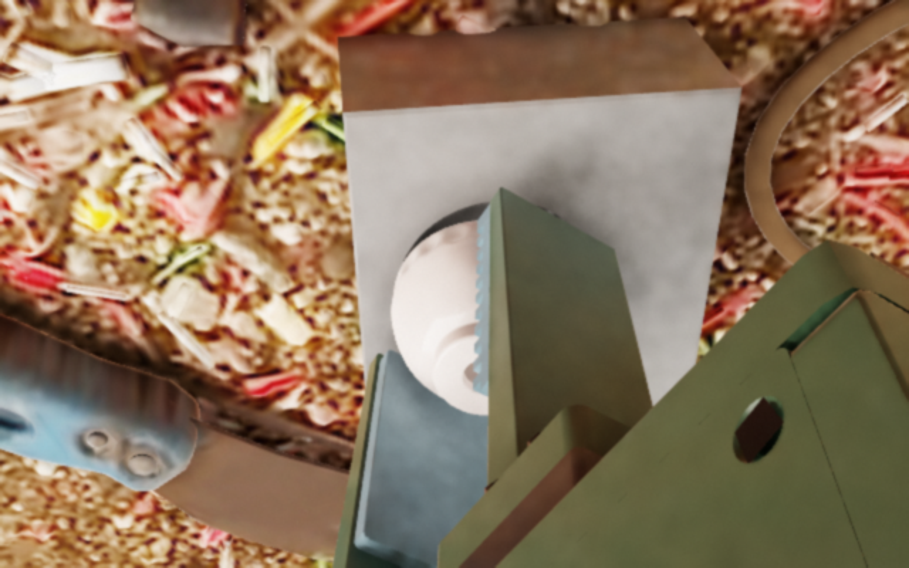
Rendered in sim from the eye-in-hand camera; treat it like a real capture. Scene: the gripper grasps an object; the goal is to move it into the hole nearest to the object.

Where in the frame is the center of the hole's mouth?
(494,284)

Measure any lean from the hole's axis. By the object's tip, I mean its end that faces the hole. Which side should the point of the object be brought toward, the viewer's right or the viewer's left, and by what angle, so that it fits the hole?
The viewer's left, 9°

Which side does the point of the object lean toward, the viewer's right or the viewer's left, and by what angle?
The viewer's right, 9°

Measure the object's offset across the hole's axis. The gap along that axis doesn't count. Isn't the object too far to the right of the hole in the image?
No

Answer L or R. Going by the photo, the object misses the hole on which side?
L

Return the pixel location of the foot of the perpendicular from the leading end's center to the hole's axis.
(498,298)

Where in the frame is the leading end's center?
(487,298)

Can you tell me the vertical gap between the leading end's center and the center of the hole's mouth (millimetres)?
4.5

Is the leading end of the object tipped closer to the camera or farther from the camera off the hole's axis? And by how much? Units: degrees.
3° farther

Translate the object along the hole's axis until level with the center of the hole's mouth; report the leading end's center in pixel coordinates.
(483,284)

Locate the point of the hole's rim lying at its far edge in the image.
(512,355)
